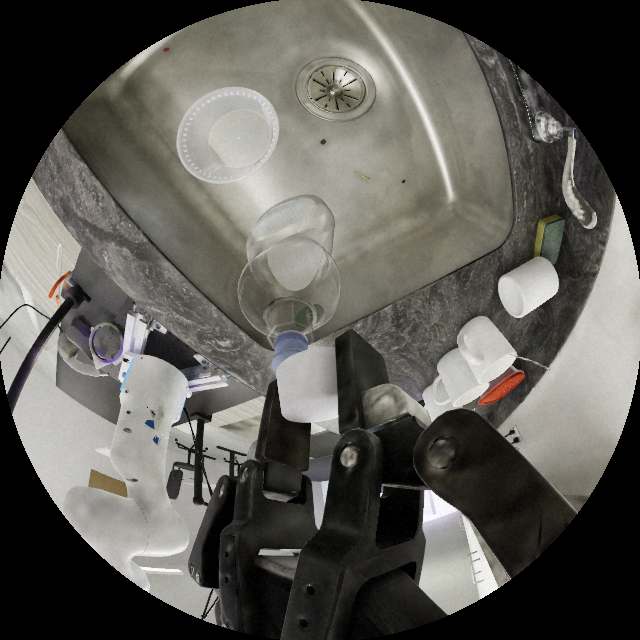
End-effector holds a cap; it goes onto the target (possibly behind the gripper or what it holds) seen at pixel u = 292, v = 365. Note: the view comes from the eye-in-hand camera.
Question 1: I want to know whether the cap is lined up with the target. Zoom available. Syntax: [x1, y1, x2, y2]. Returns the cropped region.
[230, 240, 440, 450]
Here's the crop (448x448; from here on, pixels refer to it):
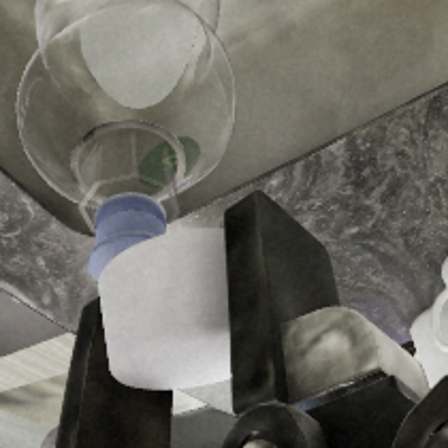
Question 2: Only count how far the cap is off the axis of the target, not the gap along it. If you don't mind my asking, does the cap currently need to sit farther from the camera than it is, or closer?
farther
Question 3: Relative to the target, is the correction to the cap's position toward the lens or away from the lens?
Away from the lens
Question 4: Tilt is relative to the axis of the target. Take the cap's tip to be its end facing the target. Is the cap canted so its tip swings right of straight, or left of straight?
Left
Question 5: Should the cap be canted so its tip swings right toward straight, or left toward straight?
Right
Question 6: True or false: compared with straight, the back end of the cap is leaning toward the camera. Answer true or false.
false
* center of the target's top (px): (132, 266)
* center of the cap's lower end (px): (184, 275)
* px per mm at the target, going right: 4.4
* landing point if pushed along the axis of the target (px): (176, 221)
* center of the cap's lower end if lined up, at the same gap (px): (135, 317)
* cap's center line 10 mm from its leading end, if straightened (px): (190, 321)
